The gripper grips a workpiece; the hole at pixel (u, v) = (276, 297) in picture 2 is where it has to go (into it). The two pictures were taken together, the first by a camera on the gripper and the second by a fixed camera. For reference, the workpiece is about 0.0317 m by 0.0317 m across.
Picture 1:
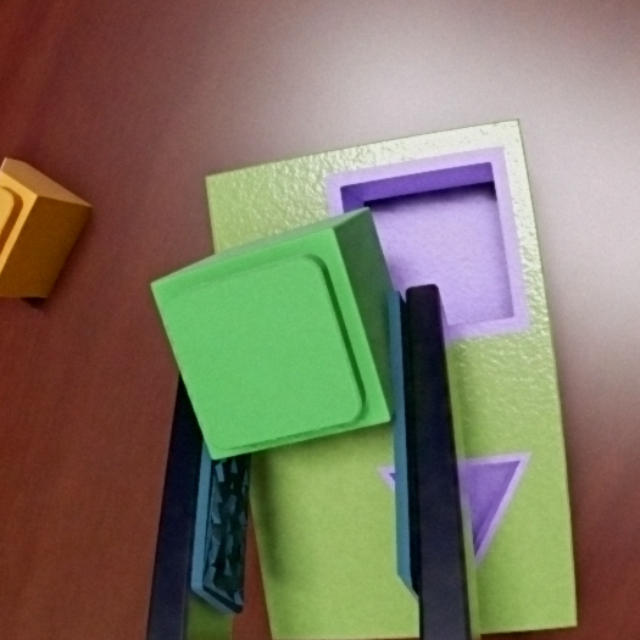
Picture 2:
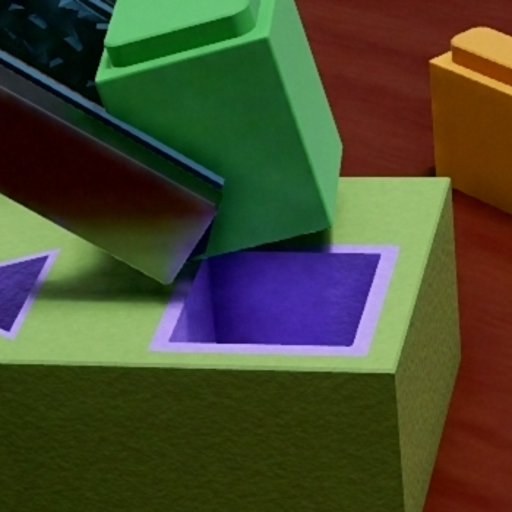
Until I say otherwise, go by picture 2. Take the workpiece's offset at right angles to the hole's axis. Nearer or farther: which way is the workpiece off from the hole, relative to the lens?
Farther

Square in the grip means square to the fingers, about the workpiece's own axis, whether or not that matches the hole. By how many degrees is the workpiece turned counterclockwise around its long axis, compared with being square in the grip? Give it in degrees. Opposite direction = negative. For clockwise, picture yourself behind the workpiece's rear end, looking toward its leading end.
6
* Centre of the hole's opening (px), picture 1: [425, 249]
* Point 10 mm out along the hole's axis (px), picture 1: [419, 245]
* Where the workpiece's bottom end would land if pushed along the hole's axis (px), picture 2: [258, 234]

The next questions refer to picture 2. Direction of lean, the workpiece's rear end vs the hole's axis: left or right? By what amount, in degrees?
Left, 12 deg

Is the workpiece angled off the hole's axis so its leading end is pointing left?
No
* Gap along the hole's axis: 6 mm
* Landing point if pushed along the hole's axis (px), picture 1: [325, 302]
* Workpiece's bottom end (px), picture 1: [318, 302]

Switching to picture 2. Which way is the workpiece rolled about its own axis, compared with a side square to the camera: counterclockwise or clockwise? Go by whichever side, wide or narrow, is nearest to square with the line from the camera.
Clockwise
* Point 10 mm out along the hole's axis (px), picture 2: [271, 247]
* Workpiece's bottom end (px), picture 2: [255, 206]

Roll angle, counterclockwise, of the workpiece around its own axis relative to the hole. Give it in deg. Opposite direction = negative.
7

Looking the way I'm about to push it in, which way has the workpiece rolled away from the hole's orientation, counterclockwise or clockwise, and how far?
Counterclockwise, 7°.
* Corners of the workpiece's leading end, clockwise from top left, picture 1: [224, 249], [369, 206], [413, 356], [270, 391]
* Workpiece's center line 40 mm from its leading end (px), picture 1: [265, 353]
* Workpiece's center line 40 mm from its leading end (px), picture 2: [186, 12]

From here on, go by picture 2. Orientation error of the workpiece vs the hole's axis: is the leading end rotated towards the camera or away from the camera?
Towards

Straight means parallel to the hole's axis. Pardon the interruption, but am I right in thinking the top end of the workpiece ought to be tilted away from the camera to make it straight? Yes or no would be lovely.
No
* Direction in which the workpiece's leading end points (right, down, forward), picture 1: [0.21, -0.30, 0.93]

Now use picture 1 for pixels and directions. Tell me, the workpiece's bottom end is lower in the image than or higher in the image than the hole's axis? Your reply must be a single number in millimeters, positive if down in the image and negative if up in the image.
11
